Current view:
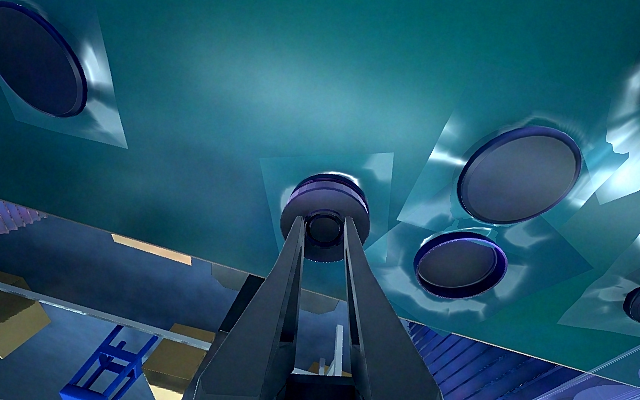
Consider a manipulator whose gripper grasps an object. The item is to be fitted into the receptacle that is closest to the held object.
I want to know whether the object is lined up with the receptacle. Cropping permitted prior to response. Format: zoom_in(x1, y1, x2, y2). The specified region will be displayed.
zoom_in(220, 140, 390, 310)
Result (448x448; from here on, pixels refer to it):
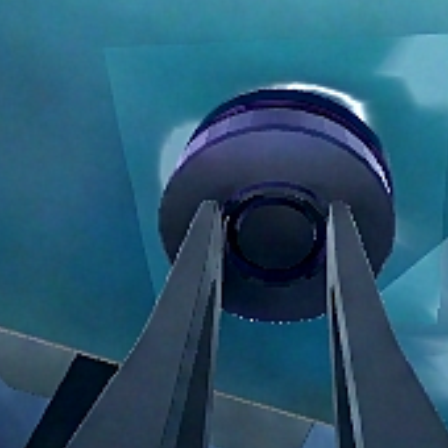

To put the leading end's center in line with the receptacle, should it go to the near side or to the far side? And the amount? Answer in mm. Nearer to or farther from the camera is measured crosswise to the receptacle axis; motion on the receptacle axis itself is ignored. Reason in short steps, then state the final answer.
Leading end at (277, 208), receptacle at (281, 202)
Gap along the axis ≈ 15.1 mm
Pushed straight in, it lands at (282, 178)
Its miss has a component of 23.5 px to the near side
Scale that way ≈ 3.09 px/mm
Offset = 23.5 / 3.09 = 7.6 mm
Answer: 7.6 mm to the far side
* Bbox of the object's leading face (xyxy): [169, 107, 386, 292]
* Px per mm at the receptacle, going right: 3.6
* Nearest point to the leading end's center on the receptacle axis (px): (275, 233)
